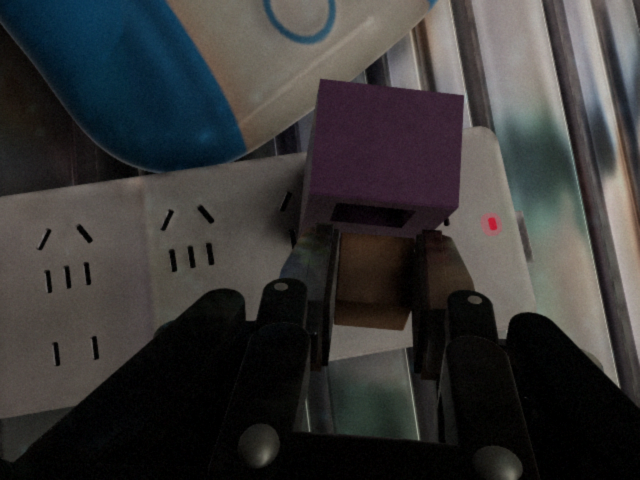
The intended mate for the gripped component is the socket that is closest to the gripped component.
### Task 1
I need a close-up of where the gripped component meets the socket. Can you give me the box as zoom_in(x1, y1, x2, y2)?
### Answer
zoom_in(320, 180, 500, 360)
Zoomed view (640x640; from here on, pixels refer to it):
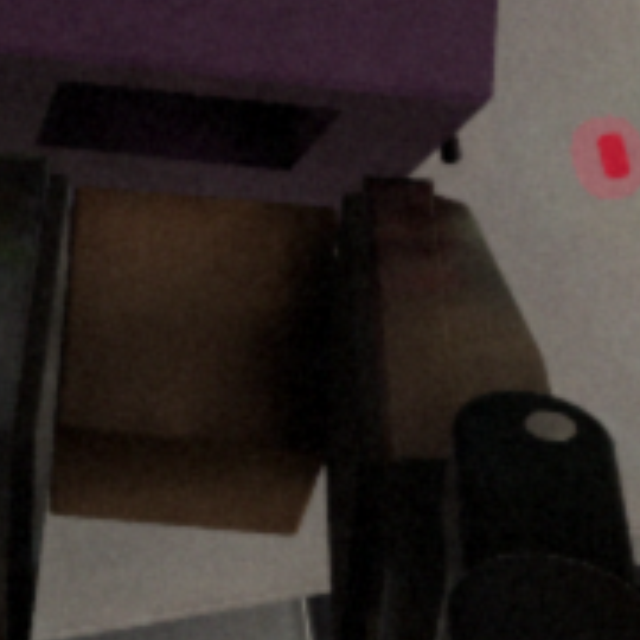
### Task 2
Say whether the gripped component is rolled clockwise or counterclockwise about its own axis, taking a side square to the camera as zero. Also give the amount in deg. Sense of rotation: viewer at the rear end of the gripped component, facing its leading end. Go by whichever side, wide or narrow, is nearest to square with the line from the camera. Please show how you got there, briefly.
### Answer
Across its leading end, its midline runs from (70, 237) to (322, 259)
Square to the camera, that would run from (70, 240) to (322, 256)
So it's rolled about 3° clockwise
So: Clockwise, 3°
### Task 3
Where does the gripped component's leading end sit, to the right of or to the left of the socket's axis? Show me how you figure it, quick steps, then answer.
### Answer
Leading end at (196, 248), socket at (181, 128)
Gap along the axis ≈ 8.6 mm
Pushed straight in, it lands at (204, 140)
Its miss has a component of 23.8 px right
Scale that way ≈ 12.91 px/mm
Offset = 23.8 / 12.91 = 1.8 mm
So: Right
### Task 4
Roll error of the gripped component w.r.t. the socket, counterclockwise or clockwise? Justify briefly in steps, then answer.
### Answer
Across its leading end, its midline runs from (70, 237) to (322, 259)
Matched to the socket, that would run from (71, 233) to (320, 263)
So it's rolled about 5° counterclockwise
So: Counterclockwise
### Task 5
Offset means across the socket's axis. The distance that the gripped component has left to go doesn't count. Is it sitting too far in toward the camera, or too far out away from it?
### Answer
Too far out away from it
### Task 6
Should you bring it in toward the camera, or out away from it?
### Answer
In toward the camera
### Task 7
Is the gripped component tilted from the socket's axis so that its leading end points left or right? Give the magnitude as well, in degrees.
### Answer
Left, 1°
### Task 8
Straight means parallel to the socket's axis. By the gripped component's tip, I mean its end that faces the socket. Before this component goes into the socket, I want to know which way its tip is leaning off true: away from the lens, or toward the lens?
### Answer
Away from the lens
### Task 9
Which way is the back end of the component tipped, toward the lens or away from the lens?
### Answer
Toward the lens
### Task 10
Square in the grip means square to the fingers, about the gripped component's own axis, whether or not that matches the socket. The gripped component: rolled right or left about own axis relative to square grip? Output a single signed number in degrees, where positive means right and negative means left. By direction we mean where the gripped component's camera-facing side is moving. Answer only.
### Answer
+2
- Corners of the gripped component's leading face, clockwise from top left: (74, 182), (338, 204), (307, 308), (66, 288)
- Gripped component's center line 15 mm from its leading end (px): (184, 429)
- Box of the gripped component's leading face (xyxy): [66, 182, 338, 308]
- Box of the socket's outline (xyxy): [34, 79, 343, 171]
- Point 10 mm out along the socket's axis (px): (171, 255)
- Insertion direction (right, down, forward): [0.09, -0.97, 0.21]
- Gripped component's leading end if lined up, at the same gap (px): (172, 237)
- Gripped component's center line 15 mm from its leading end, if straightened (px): (181, 440)
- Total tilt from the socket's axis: 13°
